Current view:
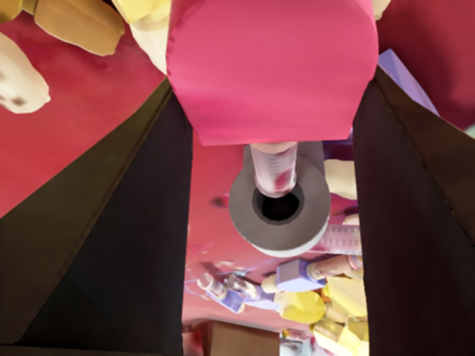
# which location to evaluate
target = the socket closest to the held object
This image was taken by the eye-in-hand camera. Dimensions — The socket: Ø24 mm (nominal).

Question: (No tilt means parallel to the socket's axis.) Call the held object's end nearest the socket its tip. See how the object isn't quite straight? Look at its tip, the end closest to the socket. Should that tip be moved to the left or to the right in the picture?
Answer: Right
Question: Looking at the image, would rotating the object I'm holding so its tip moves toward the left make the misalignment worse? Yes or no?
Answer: Yes
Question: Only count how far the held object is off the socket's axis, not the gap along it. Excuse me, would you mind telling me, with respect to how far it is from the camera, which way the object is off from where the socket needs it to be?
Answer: Too far from the camera
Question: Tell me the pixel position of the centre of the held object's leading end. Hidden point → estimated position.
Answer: (275, 178)
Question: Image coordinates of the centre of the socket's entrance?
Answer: (277, 199)
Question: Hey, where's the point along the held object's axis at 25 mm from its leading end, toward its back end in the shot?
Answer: (274, 161)
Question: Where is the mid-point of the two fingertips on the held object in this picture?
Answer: (271, 101)
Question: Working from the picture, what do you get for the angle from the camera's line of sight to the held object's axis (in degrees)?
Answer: 20°
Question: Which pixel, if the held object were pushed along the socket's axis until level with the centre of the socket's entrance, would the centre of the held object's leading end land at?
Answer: (275, 179)
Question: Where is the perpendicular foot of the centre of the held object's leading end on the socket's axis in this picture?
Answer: (277, 198)
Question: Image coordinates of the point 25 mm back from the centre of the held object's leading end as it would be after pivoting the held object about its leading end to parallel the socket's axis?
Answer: (269, 162)
